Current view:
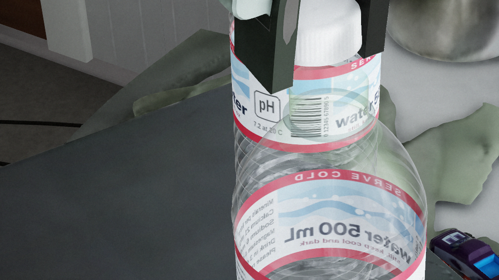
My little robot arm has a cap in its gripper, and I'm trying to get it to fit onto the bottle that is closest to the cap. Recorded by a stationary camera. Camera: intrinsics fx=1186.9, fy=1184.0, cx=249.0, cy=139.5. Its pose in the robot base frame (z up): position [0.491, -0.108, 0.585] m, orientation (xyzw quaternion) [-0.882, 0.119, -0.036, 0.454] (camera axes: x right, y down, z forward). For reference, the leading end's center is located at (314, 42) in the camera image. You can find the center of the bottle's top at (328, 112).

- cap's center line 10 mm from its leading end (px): (313, 11)
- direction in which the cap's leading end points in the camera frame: [0.06, 0.82, 0.56]
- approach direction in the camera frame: [0.05, 0.81, 0.59]
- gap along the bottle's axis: 25 mm
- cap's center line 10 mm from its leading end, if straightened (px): (314, 12)
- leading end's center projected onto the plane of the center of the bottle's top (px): (315, 114)
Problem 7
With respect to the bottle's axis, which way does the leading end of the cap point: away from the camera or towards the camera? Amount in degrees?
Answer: 1.5° towards
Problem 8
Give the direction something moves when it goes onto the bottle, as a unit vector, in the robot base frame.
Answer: [0.00, 0.00, -1.00]
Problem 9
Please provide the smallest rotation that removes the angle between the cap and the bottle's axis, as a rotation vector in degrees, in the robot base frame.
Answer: [2, 0, 0]
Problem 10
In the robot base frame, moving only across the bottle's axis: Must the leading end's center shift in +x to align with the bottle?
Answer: yes
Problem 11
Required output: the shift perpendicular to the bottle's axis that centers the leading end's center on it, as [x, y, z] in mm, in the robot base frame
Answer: [4.0, -0.2, 0.0]
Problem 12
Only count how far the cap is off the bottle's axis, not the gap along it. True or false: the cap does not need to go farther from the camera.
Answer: False
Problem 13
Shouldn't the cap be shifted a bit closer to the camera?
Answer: No
